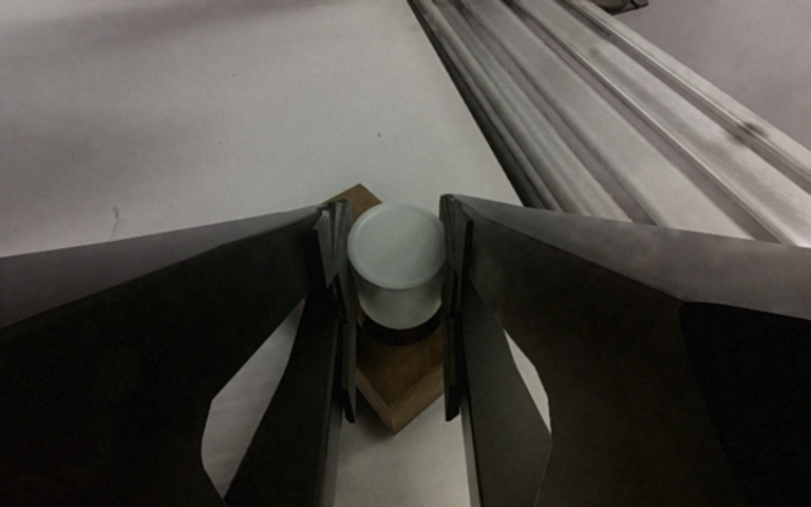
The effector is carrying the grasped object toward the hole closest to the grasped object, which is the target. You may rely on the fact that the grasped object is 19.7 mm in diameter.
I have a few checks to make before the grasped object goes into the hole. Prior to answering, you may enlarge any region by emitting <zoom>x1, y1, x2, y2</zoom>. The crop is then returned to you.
<zoom>280, 180, 500, 400</zoom>
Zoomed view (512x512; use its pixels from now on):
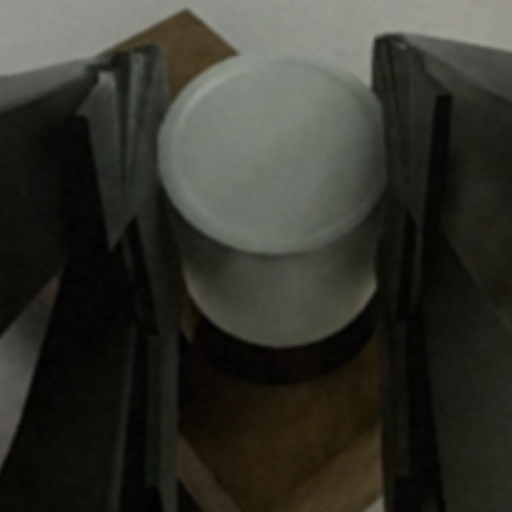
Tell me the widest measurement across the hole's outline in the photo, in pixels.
208
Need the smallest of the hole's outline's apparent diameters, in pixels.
176
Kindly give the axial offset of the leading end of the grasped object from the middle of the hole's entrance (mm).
6.9
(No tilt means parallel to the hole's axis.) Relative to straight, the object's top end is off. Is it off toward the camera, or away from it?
toward
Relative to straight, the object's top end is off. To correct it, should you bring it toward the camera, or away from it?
away
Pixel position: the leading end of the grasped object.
(282, 250)
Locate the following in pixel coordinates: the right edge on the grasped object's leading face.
(382, 243)
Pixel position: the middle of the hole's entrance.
(279, 290)
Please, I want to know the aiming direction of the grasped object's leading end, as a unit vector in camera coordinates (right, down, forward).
[0.01, 0.47, 0.88]
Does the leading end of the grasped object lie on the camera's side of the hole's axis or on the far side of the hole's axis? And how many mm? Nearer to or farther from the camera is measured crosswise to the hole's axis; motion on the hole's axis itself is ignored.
0.2 mm to the far side
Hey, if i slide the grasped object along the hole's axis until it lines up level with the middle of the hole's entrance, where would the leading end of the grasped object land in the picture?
(284, 288)
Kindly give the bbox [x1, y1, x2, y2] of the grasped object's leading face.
[181, 163, 381, 347]
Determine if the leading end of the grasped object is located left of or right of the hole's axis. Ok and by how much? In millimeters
0.5 mm right
